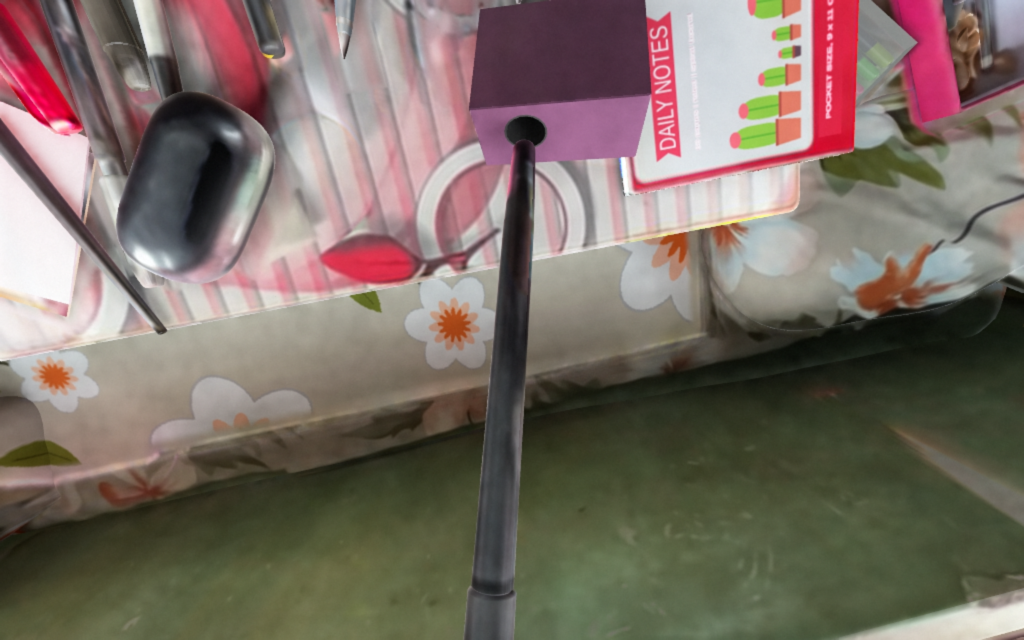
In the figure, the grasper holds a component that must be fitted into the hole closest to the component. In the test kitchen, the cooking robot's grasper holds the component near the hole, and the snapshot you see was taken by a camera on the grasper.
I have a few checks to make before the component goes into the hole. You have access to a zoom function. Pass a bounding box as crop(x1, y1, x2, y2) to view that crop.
crop(480, 80, 650, 250)
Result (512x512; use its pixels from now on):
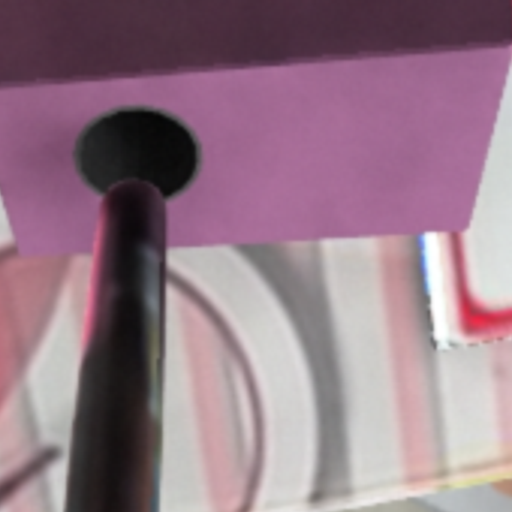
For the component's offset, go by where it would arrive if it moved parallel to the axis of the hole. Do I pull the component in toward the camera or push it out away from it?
Push it out away from the camera, 3.0 mm.
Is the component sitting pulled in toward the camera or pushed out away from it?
Pulled in toward the camera, 3.0 mm.
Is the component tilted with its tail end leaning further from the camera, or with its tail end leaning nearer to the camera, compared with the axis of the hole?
nearer
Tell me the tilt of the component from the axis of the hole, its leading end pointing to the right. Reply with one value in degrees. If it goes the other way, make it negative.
1
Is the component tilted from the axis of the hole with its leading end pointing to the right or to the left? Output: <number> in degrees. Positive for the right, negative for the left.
1
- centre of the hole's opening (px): (137,158)
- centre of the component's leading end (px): (134,199)
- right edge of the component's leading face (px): (167,201)
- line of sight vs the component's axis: 45°
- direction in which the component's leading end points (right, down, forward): [0.07, -0.94, 0.33]
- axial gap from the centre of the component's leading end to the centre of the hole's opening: 8.3 mm
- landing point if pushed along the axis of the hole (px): (137,136)
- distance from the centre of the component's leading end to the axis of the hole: 3.0 mm
